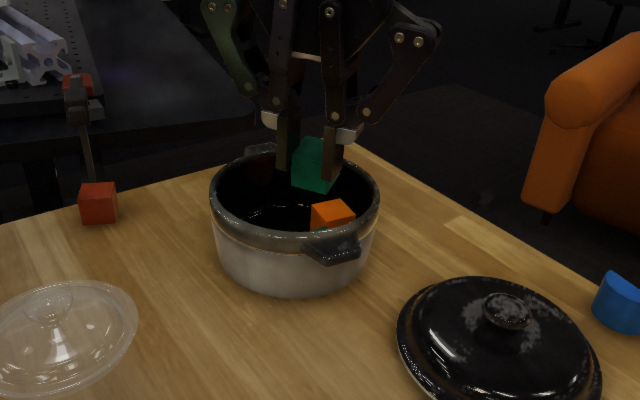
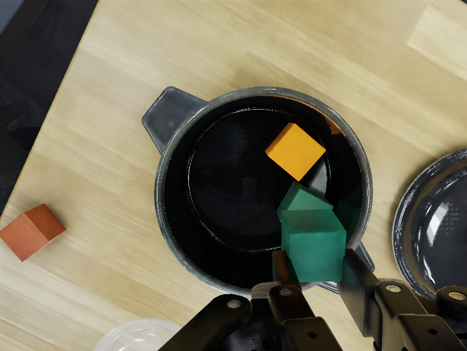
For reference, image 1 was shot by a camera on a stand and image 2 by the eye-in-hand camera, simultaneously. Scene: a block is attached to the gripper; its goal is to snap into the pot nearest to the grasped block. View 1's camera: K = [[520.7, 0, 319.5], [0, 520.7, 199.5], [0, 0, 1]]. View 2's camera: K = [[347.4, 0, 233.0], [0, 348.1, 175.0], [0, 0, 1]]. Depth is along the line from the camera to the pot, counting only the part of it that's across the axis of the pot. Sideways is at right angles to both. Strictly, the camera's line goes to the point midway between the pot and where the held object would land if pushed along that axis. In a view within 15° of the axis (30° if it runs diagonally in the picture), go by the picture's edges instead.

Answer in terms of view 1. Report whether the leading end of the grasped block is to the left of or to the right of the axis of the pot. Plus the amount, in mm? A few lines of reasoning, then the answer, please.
Leading end at (315, 180), pot at (295, 185)
Gap along the axis ≈ 17.3 mm
Pushed straight in, it lands at (314, 201)
Its miss has a component of 19.6 px right
Scale that way ≈ 1.4 px/mm
Offset = 19.6 / 1.4 = 14.0 mm
So: 14.0 mm right
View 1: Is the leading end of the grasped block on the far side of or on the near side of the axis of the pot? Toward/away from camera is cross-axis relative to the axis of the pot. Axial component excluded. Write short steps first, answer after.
View 1: leading end at (315, 180), pot at (295, 185)
View 2: leading end at (305, 231), pot at (263, 199)
Let g be the gap along the axis, d the offset away from view 1's camera, and s the offset to the right in view 1
s ≈ 13.9 mm
In view 1 it looks 4.5 mm out along the axis: 0.86 g + 0.51 d - 0.01 s = 4.5
In view 2 it looks 21.9 mm out along the axis: 0.25 g - 0.96 d - 0.13 s = 21.9
Solving: g = 17.4 mm, d = -20.2 mm
So: near side
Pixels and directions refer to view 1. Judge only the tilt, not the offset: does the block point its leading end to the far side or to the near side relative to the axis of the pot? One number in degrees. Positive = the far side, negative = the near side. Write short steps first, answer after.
Leading end at (315, 180)
20 mm back along its center line: (316, 155)
If it were straight, that would be at (317, 153)
The difference has a component of 1.8 px to the near side
At about 0.69 px/mm, that's 1.8 / 0.69 = 2.6 mm
Its rear end leans asin(2.6 / 20) = 7° that way, so its leading end points to the far side
So: 7
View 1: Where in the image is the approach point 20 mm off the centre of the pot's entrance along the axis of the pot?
(296, 161)
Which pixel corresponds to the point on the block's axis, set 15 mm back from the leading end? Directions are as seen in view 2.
(311, 246)
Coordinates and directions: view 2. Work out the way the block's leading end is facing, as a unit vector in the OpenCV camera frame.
[0.01, -0.31, 0.95]
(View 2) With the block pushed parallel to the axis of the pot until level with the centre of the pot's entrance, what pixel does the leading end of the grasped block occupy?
(300, 221)
